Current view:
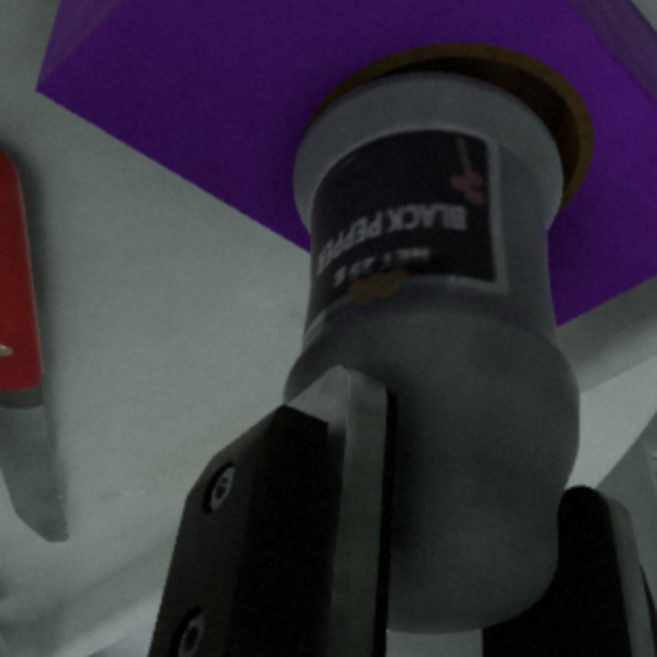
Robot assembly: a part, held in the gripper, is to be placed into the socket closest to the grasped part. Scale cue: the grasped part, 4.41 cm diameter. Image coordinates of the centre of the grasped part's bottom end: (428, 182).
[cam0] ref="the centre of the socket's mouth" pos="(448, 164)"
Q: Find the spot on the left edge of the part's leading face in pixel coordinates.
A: (297, 193)
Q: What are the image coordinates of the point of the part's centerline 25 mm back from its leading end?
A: (430, 293)
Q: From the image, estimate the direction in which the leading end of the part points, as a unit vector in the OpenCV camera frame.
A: [-0.03, -0.74, 0.68]
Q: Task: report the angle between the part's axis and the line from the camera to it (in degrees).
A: 40.4
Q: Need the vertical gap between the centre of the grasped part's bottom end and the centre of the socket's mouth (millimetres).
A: 4.3
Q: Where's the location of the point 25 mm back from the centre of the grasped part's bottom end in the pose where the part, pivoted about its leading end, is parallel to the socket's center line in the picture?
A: (442, 302)
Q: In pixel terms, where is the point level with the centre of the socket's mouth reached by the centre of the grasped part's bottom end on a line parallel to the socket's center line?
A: (426, 163)
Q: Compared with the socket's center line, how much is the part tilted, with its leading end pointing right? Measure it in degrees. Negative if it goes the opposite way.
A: 3.6
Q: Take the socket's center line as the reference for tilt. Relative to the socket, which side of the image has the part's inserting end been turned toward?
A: Right
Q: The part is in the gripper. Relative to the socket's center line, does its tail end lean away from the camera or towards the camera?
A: towards
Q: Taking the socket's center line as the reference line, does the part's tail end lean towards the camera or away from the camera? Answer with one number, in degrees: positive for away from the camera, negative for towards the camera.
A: -5.6
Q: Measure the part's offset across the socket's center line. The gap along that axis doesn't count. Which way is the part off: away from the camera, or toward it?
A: toward
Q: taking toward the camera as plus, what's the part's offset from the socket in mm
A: +0.9 mm
